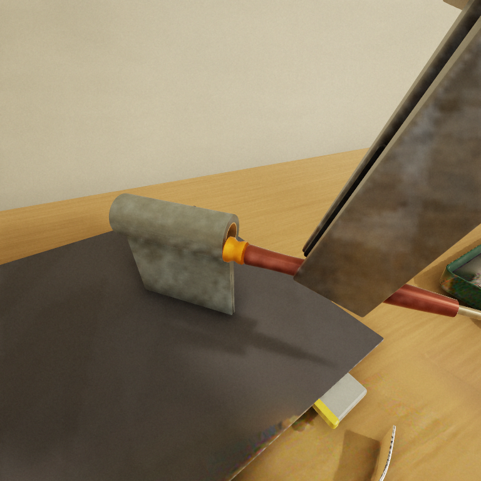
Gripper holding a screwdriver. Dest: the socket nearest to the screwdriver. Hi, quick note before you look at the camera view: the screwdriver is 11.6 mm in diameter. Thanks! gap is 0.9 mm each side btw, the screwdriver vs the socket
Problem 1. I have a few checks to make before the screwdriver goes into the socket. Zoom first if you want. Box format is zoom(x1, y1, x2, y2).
zoom(180, 170, 320, 310)
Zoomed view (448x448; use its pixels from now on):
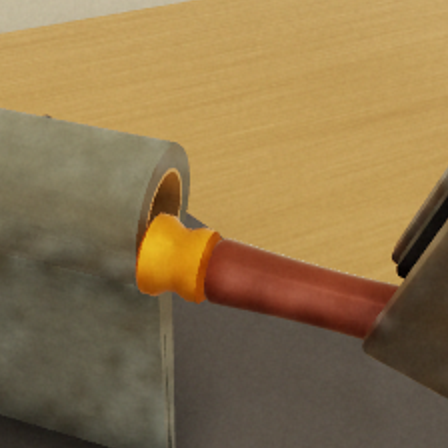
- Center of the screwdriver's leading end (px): (149, 252)
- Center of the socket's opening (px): (164, 216)
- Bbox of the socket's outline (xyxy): [147, 172, 180, 259]
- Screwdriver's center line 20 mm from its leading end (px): (285, 287)
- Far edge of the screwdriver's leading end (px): (161, 253)
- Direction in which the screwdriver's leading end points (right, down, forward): [-0.93, -0.23, 0.27]
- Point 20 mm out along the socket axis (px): (294, 244)
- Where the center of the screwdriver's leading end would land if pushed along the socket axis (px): (140, 250)
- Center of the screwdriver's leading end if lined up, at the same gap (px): (173, 217)
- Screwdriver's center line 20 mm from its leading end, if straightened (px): (286, 283)

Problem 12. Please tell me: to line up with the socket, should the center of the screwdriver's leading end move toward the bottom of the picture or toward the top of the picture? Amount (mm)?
Up, 5.6 mm

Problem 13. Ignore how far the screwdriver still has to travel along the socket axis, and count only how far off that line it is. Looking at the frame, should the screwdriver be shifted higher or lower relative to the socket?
Higher

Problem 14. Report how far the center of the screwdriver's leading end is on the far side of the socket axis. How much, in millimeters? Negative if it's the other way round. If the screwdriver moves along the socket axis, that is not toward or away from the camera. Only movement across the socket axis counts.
-7.3

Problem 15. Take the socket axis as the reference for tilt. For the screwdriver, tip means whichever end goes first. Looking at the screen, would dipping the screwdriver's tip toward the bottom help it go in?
Yes

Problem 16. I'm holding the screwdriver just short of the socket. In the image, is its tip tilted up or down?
Up
